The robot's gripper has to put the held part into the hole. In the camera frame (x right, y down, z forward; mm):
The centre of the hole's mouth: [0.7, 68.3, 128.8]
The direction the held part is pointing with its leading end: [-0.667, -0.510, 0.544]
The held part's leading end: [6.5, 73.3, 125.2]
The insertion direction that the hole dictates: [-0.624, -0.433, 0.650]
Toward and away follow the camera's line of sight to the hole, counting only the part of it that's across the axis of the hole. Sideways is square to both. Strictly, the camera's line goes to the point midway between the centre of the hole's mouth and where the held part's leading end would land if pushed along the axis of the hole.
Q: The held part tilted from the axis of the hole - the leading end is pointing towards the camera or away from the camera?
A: towards
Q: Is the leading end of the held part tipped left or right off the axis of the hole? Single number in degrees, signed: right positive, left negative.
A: -1
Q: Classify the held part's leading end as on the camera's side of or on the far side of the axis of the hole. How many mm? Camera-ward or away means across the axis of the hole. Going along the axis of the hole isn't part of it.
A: 2.4 mm to the far side
